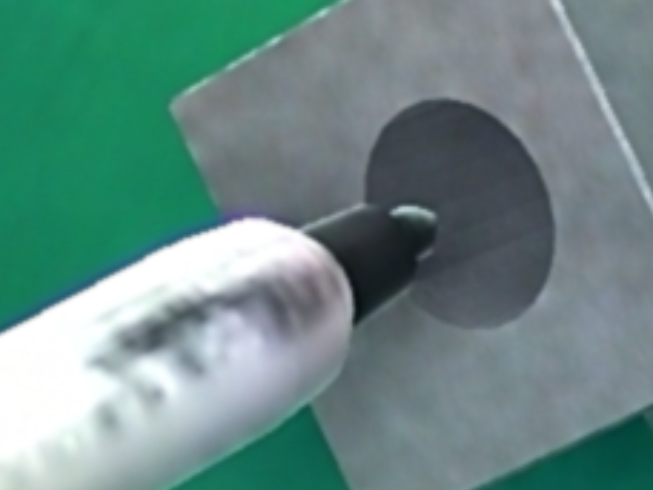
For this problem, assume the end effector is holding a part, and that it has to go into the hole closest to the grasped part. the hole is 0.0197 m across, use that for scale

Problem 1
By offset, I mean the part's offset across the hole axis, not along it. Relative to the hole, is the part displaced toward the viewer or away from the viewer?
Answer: Toward the viewer
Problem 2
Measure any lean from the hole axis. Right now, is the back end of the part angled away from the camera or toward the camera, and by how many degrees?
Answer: Away from the camera, 4.8 degrees
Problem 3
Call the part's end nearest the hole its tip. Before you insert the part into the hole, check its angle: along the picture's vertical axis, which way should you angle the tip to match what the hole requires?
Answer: Down
